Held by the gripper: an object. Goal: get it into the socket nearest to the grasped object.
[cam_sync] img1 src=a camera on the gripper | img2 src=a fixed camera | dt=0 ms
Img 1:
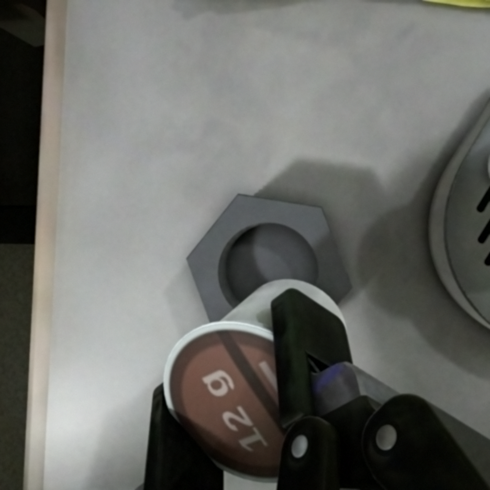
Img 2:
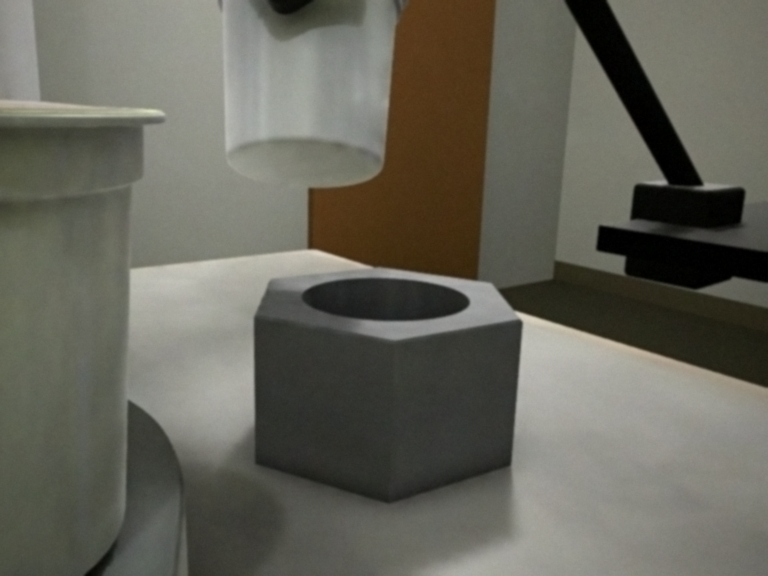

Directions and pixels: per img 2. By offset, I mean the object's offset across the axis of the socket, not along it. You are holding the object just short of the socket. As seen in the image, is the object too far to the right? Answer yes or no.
No
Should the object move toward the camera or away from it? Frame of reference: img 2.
toward
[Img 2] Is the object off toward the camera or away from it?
away
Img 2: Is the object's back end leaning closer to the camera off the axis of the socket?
No
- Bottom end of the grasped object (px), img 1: (294, 328)
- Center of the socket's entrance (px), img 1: (267, 272)
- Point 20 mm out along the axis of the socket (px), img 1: (262, 276)
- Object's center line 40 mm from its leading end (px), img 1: (252, 394)
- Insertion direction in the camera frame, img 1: [0.13, -0.02, 0.99]
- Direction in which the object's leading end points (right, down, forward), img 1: [0.37, -0.31, 0.88]
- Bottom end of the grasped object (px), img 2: (305, 167)
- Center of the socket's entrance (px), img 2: (385, 297)
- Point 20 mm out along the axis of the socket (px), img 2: (388, 212)
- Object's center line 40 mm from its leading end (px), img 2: (310, 6)
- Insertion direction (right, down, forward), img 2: [-0.03, 0.97, 0.24]
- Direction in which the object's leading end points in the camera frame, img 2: [-0.02, 0.99, -0.15]
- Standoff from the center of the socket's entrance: 29.3 mm
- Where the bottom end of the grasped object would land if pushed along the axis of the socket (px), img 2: (304, 290)
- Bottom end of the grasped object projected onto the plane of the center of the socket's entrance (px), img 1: (297, 314)
